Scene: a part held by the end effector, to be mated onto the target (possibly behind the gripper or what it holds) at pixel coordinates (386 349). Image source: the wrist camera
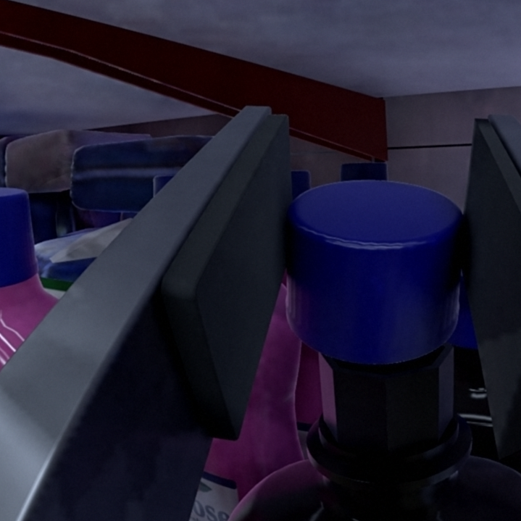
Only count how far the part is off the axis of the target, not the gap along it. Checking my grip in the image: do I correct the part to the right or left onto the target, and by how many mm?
Right, 2.1 mm
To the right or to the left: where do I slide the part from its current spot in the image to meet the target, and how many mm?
To the right, 2.1 mm
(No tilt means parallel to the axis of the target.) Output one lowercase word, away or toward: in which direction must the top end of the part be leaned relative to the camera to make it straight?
away
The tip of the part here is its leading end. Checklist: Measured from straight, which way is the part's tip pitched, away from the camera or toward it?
The tip is pitched 16° away from the camera.
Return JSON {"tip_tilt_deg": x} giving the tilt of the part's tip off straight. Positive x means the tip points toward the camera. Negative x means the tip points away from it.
{"tip_tilt_deg": -16}
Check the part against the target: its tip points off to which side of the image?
Left
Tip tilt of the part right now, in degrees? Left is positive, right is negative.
+4°
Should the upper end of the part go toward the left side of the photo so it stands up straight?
Yes
